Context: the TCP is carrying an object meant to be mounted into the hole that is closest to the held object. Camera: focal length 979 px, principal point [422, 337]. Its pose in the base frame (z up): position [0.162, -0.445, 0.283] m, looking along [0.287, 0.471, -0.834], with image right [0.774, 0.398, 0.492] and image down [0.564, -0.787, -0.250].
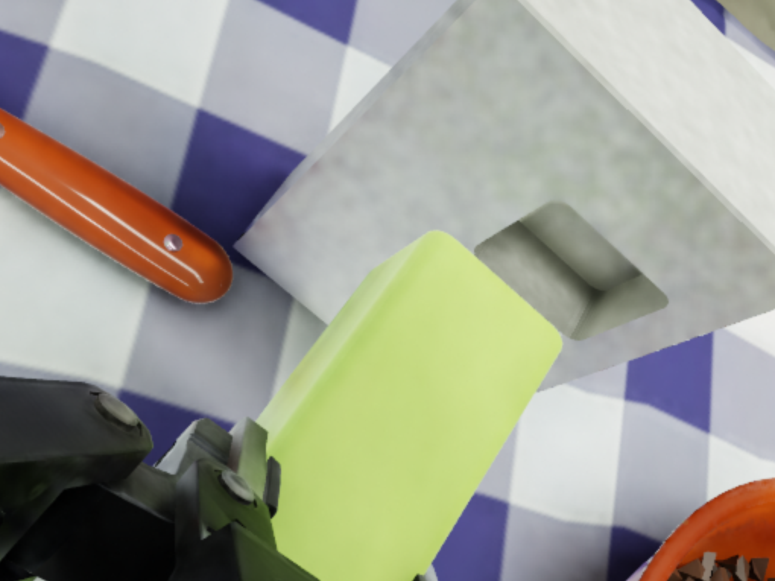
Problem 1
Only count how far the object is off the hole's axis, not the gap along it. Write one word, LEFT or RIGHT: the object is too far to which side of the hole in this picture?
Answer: LEFT

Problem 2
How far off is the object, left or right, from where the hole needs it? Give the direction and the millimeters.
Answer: 15.4 mm left

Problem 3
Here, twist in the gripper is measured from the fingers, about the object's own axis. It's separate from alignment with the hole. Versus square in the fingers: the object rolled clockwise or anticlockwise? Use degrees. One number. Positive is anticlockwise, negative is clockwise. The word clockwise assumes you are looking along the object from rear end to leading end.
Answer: 1

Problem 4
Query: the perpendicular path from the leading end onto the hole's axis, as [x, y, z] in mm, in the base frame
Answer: [18.6, -1.5, -5.9]

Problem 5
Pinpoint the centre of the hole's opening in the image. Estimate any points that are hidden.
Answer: [567, 275]

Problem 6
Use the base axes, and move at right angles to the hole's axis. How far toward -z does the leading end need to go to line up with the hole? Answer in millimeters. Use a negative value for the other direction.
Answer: 5.9

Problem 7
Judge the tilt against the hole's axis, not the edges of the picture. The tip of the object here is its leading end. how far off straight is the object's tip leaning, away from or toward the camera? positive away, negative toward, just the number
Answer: -5°

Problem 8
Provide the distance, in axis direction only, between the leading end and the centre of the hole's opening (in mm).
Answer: 25.9

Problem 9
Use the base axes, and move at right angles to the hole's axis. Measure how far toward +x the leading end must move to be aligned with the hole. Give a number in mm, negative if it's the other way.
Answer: 18.6

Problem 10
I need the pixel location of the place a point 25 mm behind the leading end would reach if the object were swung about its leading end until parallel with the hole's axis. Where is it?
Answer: [407, 398]

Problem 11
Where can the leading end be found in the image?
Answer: [467, 299]

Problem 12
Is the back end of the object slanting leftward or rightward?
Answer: It slants leftward.

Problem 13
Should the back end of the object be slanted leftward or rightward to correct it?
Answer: It should be slanted rightward.

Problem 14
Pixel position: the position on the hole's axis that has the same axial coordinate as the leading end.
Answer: [518, 365]

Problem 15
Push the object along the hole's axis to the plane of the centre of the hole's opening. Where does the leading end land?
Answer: [521, 210]

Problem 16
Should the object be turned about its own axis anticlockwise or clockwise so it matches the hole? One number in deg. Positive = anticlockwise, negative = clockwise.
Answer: -2

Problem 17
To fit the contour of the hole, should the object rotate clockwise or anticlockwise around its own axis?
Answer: Clockwise

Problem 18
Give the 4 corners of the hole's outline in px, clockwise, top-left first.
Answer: [468, 250], [558, 194], [675, 303], [574, 344]

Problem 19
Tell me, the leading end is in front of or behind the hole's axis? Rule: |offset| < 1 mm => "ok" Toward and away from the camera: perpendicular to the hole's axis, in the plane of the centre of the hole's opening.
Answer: In front

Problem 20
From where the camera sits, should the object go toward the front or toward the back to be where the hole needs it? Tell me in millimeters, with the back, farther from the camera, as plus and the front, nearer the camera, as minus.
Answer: +12.1 mm

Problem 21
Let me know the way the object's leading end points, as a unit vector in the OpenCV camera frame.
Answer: [0.52, -0.75, 0.41]

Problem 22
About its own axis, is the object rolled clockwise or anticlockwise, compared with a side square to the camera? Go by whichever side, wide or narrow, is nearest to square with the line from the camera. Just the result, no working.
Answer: Clockwise
